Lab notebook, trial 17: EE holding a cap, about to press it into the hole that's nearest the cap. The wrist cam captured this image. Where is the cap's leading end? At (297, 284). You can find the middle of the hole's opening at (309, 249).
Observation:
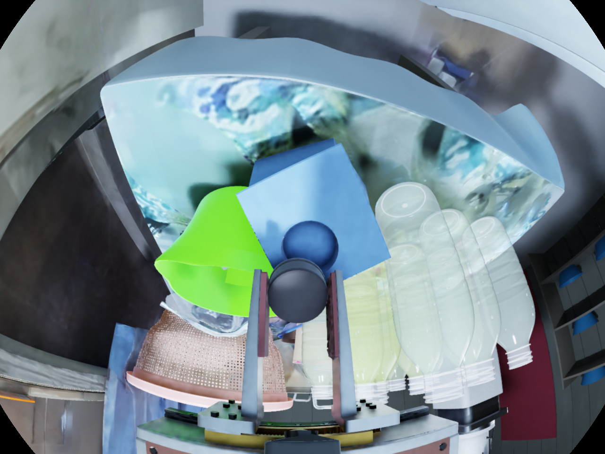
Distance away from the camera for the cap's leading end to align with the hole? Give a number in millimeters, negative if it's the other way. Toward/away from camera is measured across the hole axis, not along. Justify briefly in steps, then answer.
Leading end at (297, 284), hole at (309, 249)
Gap along the axis ≈ 4.7 mm
Pushed straight in, it lands at (297, 281)
Its miss has a component of 32.6 px away from the camera
Scale that way ≈ 1.58 px/mm
Offset = 32.6 / 1.58 = 20.6 mm
=> -20.6

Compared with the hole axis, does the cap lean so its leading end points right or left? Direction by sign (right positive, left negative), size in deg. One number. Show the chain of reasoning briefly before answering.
Leading end at (297, 284)
20 mm back along its center line: (297, 298)
If it were straight, that would be at (295, 298)
The difference has a component of 2.2 px right
At about 1.93 px/mm, that's 2.2 / 1.93 = 1.1 mm
Its rear end leans asin(1.1 / 20) = 3° that way, so its leading end points left
=> -3

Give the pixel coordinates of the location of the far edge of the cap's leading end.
(296, 309)

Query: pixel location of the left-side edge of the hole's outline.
(280, 248)

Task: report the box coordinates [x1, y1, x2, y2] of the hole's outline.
[281, 220, 338, 276]

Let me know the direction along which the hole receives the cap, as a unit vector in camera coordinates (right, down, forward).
[0.02, -0.15, 0.99]

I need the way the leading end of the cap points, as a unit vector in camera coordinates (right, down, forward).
[-0.04, -0.14, 0.99]
